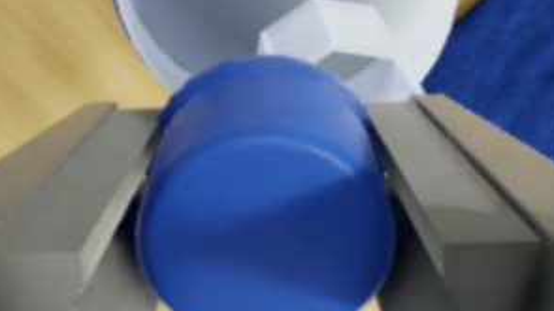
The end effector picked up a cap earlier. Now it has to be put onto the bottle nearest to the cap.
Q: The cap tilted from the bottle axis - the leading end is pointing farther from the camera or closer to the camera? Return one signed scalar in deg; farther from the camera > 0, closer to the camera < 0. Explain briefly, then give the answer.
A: Leading end at (265, 171)
20 mm back along its center line: (265, 242)
If it were straight, that would be at (280, 258)
The difference has a component of 18.2 px closer to the camera
At about 6.45 px/mm, that's 18.2 / 6.45 = 2.8 mm
Its rear end leans asin(2.8 / 20) = 8° that way, so its leading end points farther from the camera
Answer: +8
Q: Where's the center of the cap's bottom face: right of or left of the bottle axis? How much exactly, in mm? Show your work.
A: Leading end at (265, 171), bottle at (344, 123)
Gap along the axis ≈ 14.1 mm
Pushed straight on, it lands at (256, 124)
Its miss has a component of 84.6 px left
Scale that way ≈ 6.3 px/mm
Offset = 84.6 / 6.3 = 13.4 mm
Answer: Left, 13.4 mm
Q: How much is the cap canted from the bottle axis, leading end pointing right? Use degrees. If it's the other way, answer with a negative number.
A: +3
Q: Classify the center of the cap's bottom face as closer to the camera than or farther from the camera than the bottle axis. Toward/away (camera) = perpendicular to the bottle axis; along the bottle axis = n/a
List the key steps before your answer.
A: Leading end at (265, 171), bottle at (344, 123)
Gap along the axis ≈ 14.1 mm
Pushed straight on, it lands at (256, 124)
Its miss has a component of 23.5 px closer to the camera
Scale that way ≈ 5.51 px/mm
Offset = 23.5 / 5.51 = 4.3 mm
Answer: Closer
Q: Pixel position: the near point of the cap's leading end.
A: (231, 58)
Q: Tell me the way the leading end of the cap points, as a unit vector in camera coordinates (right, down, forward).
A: [0.00, -0.52, 0.85]
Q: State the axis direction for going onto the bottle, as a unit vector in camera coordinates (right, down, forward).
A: [-0.09, -0.62, 0.78]
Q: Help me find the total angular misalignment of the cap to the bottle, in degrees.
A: 9°
